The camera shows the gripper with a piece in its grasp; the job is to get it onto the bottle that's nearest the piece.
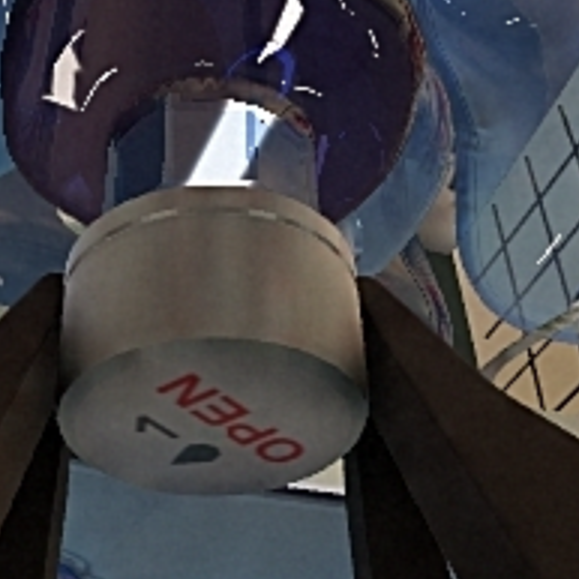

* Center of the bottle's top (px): [211, 258]
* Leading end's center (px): [210, 282]
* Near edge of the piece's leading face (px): [209, 180]
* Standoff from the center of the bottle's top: 5.4 mm
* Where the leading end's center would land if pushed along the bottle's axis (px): [210, 247]
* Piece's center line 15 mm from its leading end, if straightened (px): [211, 392]
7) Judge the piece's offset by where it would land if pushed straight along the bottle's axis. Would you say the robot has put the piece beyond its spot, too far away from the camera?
No
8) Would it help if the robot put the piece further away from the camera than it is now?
Yes
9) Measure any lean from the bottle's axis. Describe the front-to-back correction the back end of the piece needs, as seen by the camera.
Leaning toward the camera
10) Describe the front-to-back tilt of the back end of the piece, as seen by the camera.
Leaning away from the camera
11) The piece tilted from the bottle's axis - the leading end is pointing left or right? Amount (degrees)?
0°
